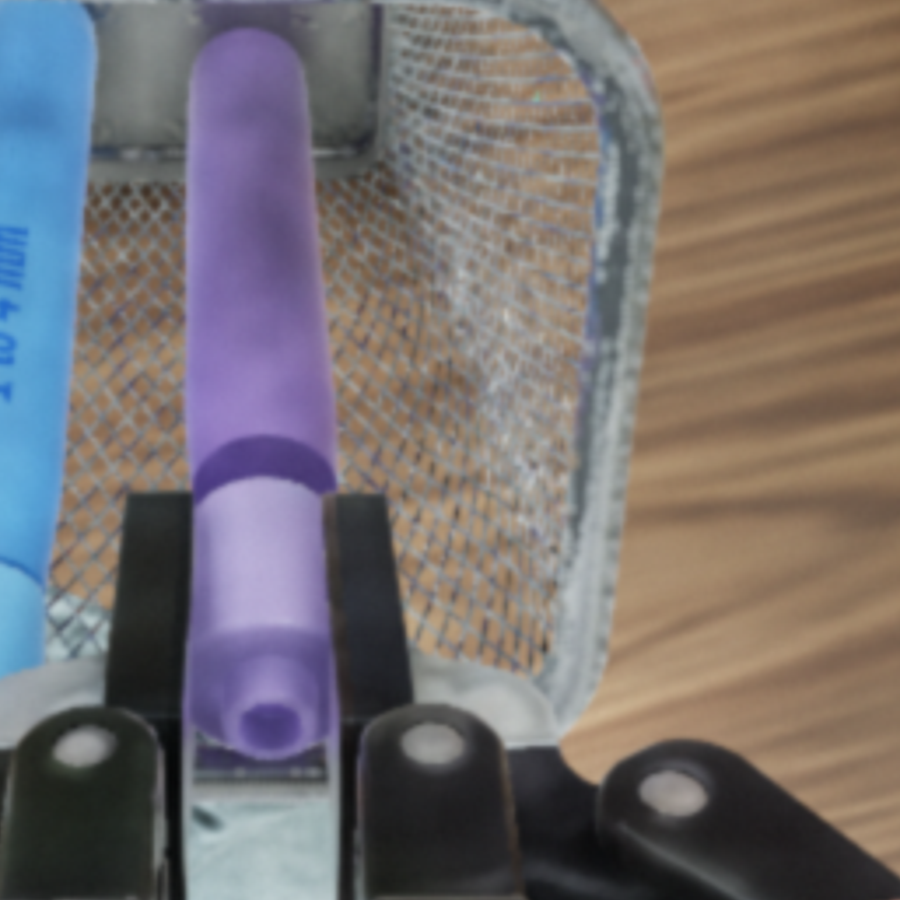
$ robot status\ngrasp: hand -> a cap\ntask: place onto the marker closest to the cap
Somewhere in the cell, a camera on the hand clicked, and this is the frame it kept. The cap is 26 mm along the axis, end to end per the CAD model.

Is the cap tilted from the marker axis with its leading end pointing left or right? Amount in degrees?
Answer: Left, 1 degree
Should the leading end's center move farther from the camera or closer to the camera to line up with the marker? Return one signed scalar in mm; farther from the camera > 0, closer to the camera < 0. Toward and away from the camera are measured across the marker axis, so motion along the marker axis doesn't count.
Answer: 0.7
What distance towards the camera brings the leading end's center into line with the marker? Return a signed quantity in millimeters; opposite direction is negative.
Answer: -0.7
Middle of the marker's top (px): (264, 492)
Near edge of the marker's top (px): (264, 433)
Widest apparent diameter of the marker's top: 148 px
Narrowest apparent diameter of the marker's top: 113 px
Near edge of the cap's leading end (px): (261, 473)
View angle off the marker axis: 41 degrees
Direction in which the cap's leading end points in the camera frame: [-0.02, -0.51, 0.86]
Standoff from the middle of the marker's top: 7.0 mm
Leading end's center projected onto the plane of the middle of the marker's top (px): (262, 487)
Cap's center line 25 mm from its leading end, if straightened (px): (264, 718)
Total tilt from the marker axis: 1 degree
